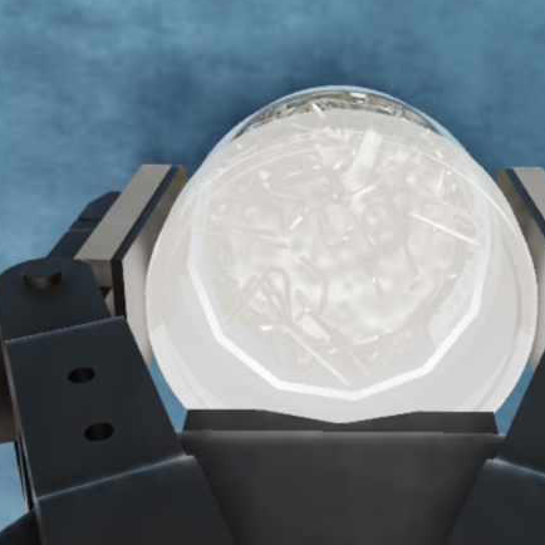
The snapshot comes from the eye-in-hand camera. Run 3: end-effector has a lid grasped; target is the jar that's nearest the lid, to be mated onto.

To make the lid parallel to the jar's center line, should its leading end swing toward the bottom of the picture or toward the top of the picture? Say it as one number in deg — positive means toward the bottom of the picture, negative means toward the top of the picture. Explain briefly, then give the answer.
Leading end at (341, 286)
10 mm back along its center line: (340, 319)
If it were straight, that would be at (341, 302)
The difference has a component of 17.7 px toward the bottom of the picture
At about 6.88 px/mm, that's 17.7 / 6.88 = 2.6 mm
Its rear end leans asin(2.6 / 10) = 15° that way, so its leading end points toward the top of the picture
=> 15
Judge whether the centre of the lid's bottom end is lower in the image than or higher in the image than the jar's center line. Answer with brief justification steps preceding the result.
Leading end at (341, 286), jar at (339, 250)
Gap along the axis ≈ 12.0 mm
Pushed straight on, it lands at (340, 269)
Its miss has a component of 18.4 px toward the bottom of the picture
Scale that way ≈ 5.93 px/mm
Offset = 18.4 / 5.93 = 3.1 mm
=> lower
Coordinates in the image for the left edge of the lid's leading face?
(156, 284)
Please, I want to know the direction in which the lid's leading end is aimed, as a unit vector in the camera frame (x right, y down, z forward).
[0.02, -0.31, 0.95]
